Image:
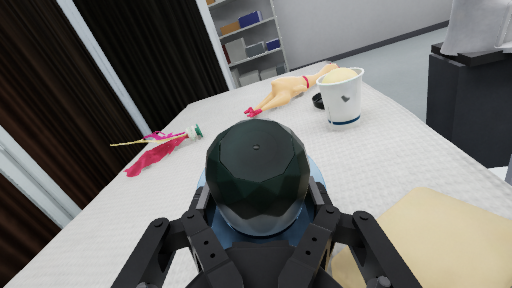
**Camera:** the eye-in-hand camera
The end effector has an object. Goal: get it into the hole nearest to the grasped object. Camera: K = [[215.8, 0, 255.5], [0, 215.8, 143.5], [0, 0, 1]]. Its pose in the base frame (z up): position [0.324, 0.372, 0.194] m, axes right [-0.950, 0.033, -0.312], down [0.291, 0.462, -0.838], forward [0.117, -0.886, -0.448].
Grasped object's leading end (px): [259, 188]
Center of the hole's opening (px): [260, 192]
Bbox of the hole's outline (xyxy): [218, 154, 303, 239]
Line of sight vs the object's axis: 22°
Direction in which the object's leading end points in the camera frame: [0.05, 0.55, 0.83]
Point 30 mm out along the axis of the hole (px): [259, 182]
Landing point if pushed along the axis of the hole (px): [260, 191]
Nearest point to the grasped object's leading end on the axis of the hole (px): [260, 189]
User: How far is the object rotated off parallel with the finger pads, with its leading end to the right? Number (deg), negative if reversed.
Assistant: +1
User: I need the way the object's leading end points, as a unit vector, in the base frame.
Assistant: [0.21, -0.48, -0.85]
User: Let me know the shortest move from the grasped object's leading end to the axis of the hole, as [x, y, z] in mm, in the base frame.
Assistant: [0.1, 0.7, -0.5]
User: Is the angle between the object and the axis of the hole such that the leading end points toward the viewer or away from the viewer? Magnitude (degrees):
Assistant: 6° toward
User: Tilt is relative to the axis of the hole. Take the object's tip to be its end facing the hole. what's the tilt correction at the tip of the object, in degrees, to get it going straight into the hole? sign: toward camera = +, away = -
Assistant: -6°
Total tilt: 6°
